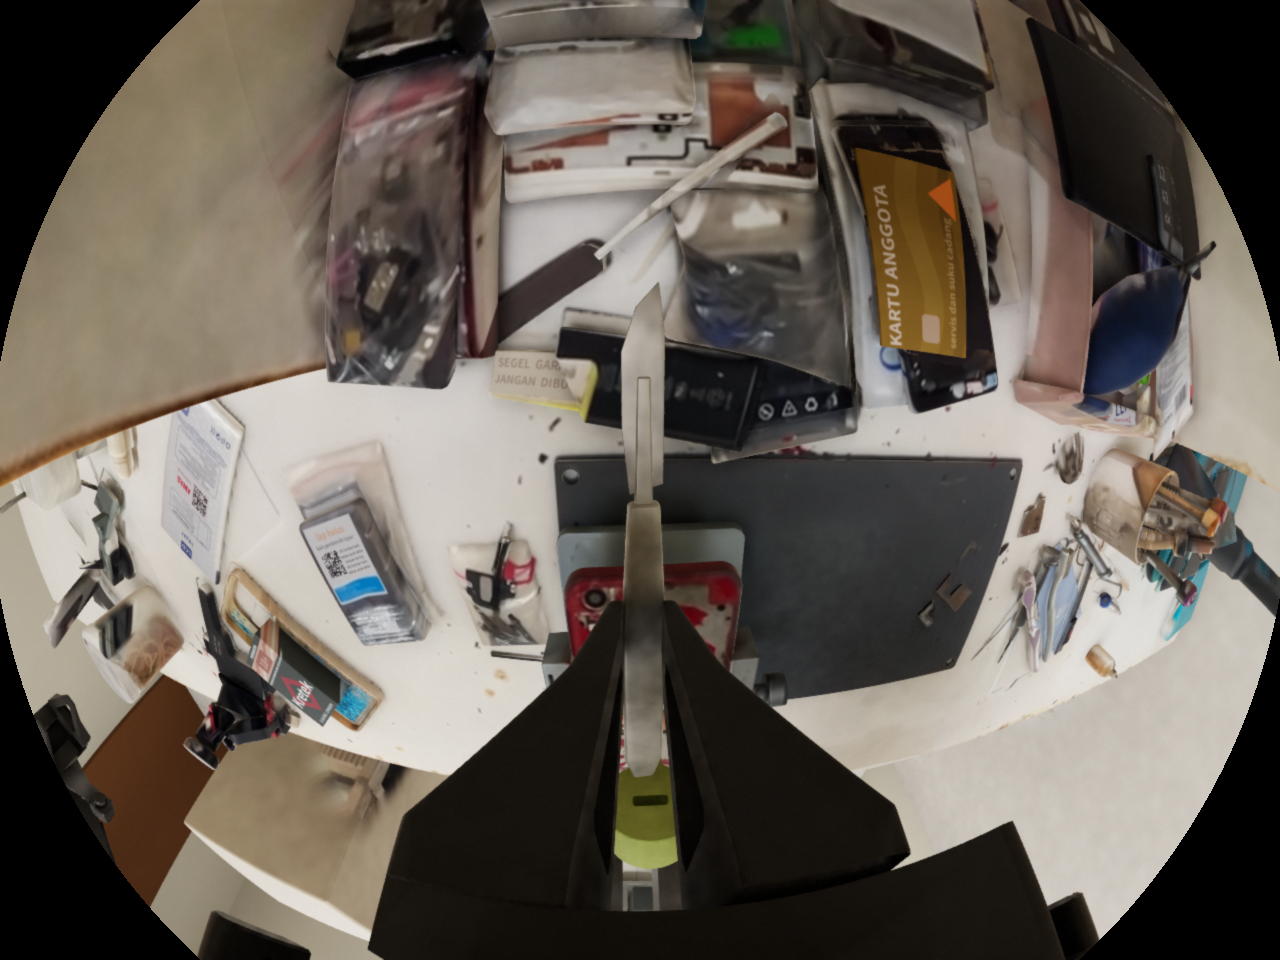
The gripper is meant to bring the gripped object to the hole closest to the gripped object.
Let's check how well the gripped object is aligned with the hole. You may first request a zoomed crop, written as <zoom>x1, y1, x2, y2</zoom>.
<zoom>580, 710, 710, 840</zoom>
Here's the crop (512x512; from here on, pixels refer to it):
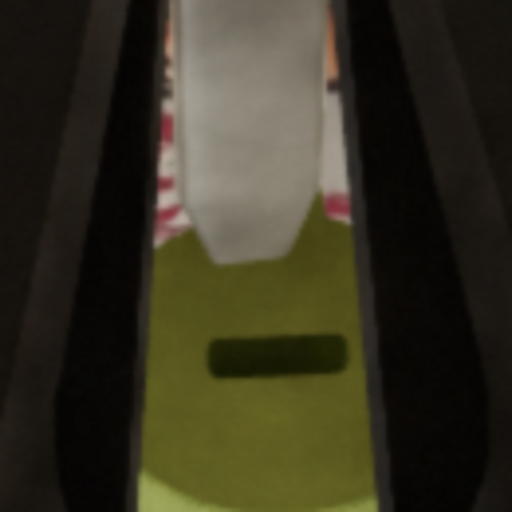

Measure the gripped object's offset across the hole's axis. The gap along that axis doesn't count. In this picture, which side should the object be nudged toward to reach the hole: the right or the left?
It should be nudged toward the right.

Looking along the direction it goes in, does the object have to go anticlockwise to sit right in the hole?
No

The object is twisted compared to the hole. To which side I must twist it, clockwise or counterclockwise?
Clockwise

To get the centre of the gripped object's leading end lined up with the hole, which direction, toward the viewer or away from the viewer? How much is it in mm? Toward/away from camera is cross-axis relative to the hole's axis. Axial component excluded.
Toward, 0.1 mm

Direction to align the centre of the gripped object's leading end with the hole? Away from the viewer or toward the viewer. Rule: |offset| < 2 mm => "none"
none
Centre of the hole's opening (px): [277, 356]
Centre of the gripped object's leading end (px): [248, 250]
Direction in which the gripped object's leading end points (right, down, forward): [0.00, 0.94, 0.33]
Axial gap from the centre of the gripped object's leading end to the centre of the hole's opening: 19.9 mm
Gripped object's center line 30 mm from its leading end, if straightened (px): [246, 45]
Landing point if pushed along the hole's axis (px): [249, 355]
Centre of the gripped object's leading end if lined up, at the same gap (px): [279, 251]
